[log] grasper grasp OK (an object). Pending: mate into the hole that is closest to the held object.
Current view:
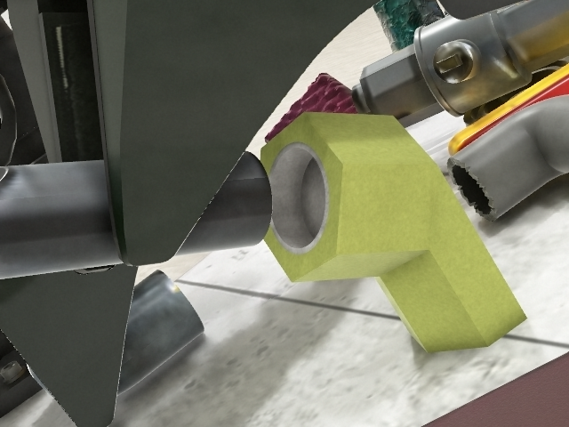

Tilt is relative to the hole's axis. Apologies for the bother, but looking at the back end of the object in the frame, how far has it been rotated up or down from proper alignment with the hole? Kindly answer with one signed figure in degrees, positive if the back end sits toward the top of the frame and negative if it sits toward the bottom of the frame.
-4°
